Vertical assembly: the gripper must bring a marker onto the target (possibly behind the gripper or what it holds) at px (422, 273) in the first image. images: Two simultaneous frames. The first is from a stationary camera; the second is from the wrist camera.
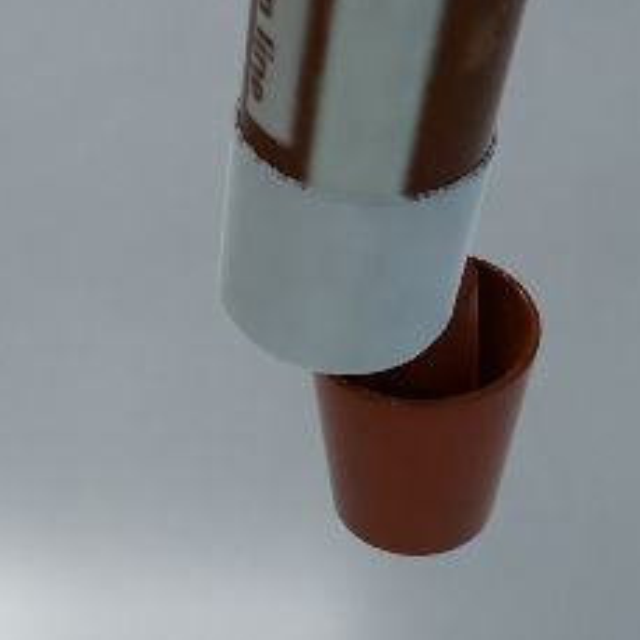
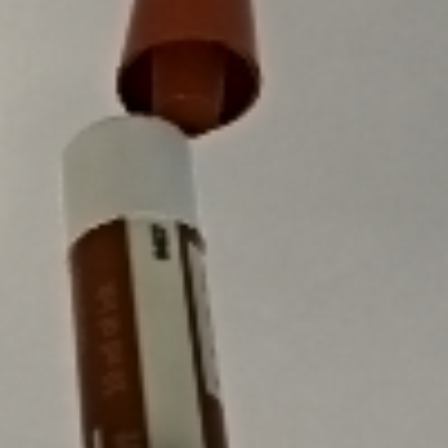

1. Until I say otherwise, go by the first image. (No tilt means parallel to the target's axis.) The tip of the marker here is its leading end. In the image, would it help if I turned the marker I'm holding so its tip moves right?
Yes
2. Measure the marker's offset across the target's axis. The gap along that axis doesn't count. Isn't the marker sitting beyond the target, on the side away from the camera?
No
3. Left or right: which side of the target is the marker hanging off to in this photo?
left
